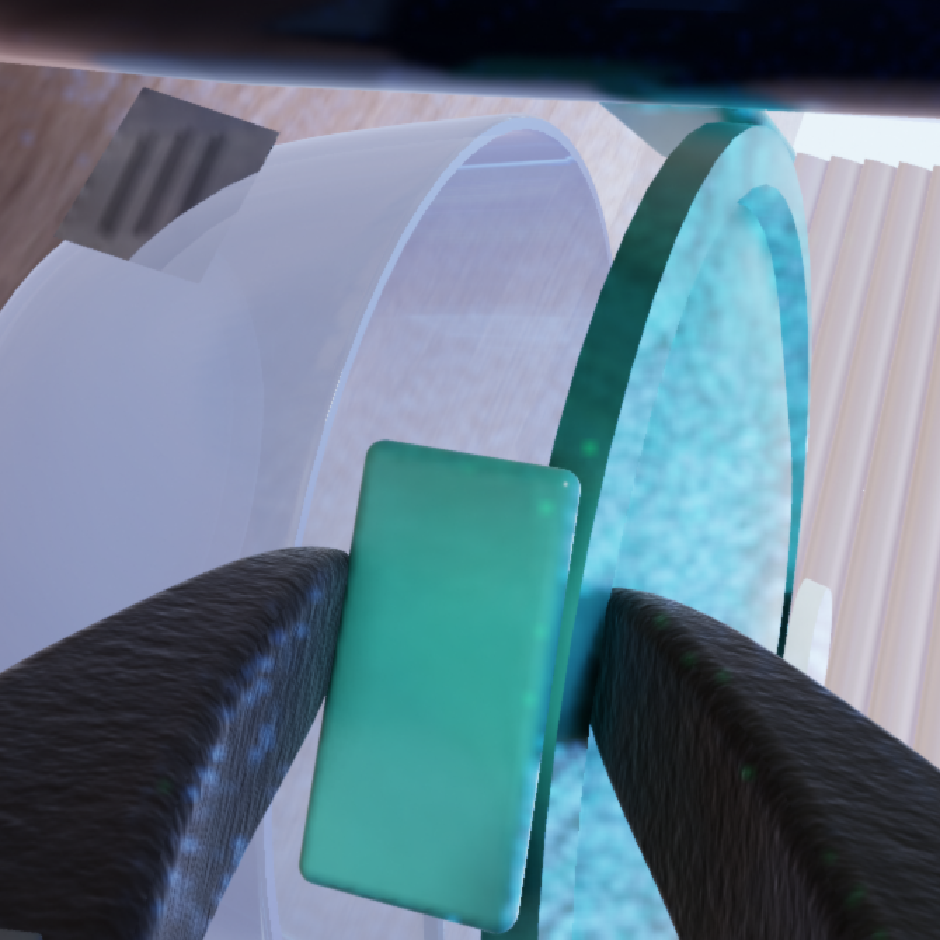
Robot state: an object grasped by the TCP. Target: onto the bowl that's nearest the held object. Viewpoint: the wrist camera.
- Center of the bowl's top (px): [488, 568]
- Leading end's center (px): [551, 602]
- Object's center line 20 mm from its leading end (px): [685, 628]
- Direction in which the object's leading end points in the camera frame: [-0.94, -0.11, 0.32]
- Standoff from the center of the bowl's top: 13 mm
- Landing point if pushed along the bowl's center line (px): [471, 586]
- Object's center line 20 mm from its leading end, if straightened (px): [685, 628]

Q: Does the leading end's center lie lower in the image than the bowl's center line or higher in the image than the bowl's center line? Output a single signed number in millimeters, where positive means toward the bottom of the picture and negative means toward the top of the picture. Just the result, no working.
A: 3

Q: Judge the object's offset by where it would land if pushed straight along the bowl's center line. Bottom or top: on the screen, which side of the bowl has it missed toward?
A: bottom

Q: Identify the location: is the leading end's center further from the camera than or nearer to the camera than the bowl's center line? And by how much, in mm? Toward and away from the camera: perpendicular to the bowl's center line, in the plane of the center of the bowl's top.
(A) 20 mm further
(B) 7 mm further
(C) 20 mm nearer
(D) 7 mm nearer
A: D

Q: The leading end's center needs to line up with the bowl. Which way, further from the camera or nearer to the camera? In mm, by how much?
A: 7 mm further

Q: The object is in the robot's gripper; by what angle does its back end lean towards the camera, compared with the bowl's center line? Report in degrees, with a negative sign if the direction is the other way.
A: 1
